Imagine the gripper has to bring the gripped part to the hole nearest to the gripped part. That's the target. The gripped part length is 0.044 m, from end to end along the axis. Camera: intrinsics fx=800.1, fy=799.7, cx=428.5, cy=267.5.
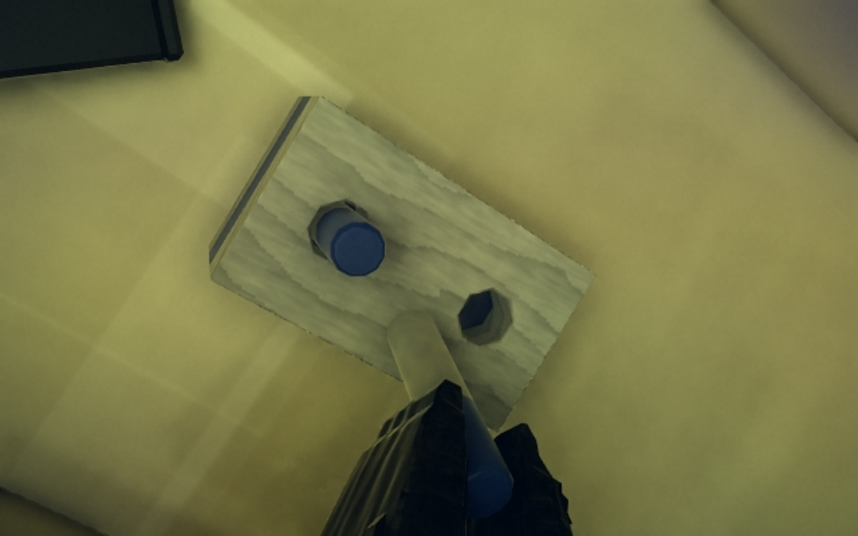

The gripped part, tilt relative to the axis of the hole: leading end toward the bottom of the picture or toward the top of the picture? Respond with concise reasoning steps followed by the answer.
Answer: Leading end at (410, 330)
30 mm back along its center line: (455, 431)
If it were straight, that would be at (462, 389)
The difference has a component of 43.6 px toward the bottom of the picture
At about 6.55 px/mm, that's 43.6 / 6.55 = 6.7 mm
Its rear end leans asin(6.7 / 30) = 13° that way, so its leading end points toward the top of the picture
Final answer: up
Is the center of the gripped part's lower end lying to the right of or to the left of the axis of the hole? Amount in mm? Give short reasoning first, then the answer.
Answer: Leading end at (410, 330), hole at (486, 318)
Gap along the axis ≈ 2.9 mm
Pushed straight in, it lands at (406, 326)
Its miss has a component of 79.9 px to the left
Scale that way ≈ 5.23 px/mm
Offset = 79.9 / 5.23 = 15.3 mm
Final answer: 15.3 mm left
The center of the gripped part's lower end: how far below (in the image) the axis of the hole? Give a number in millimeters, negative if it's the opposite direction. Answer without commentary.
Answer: 0.3
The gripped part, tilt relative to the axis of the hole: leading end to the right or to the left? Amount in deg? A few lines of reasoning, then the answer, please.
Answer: Leading end at (410, 330)
30 mm back along its center line: (455, 431)
If it were straight, that would be at (462, 389)
The difference has a component of 5.6 px to the left
At about 6.68 px/mm, that's 5.6 / 6.68 = 0.8 mm
Its rear end leans asin(0.8 / 30) = 2° that way, so its leading end points to the right
Final answer: 2 degrees right
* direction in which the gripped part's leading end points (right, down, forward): [-0.23, -0.42, 0.88]
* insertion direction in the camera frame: [-0.27, -0.20, 0.94]
